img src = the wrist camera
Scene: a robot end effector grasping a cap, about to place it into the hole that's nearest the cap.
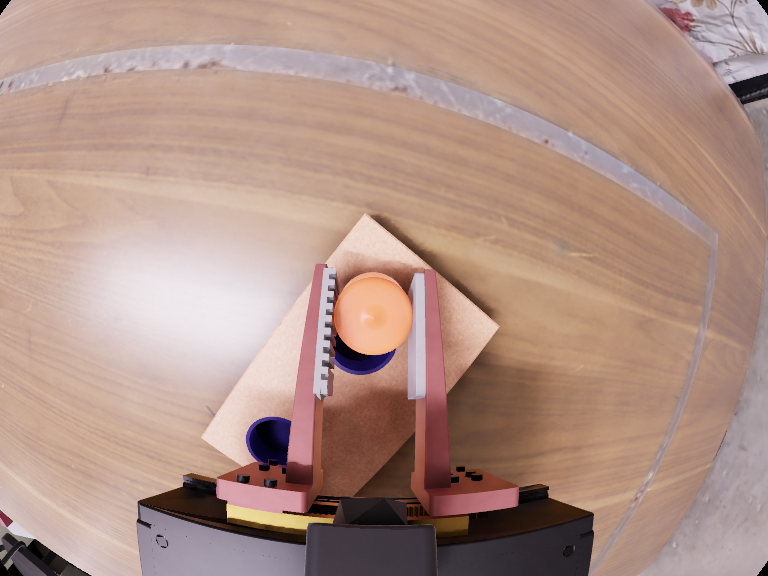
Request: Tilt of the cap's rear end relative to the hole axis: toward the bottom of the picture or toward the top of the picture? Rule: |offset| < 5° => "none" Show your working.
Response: Leading end at x=372, y=305
20 mm back along its center line: x=373, y=315
If it were straight, that would be at x=378, y=314
The difference has a component of 0.7 px toward the bottom of the picture
At about 2.86 px/mm, that's 0.7 / 2.86 = 0.2 mm
Its rear end leans asin(0.2 / 20) = 1° that way, so its leading end points toward the top of the picture
Answer: none
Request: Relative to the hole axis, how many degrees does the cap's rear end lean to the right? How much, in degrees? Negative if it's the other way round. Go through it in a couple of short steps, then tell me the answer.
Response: Leading end at x=372, y=305
20 mm back along its center line: x=373, y=315
If it were straight, that would be at x=378, y=314
The difference has a component of 5.5 px to the left
At about 2.89 px/mm, that's 5.5 / 2.89 = 1.9 mm
Its rear end leans asin(1.9 / 20) = 5° that way, so its leading end points to the right
Answer: -5
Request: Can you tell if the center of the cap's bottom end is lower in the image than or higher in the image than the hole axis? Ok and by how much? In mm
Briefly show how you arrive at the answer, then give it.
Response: Leading end at x=372, y=305, hole at x=361, y=340
Gap along the axis ≈ 5.0 mm
Pushed straight in, it lands at x=371, y=304
Its miss has a component of 36.2 px toward the top of the picture
Scale that way ≈ 2.32 px/mm
Offset = 36.2 / 2.32 = 15.6 mm
Answer: Higher, 15.6 mm
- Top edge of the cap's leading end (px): x=372, y=272
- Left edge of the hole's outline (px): x=328, y=341
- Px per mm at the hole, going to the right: 2.3
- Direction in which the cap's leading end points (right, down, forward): [-0.04, -0.10, 0.99]
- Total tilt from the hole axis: 5°
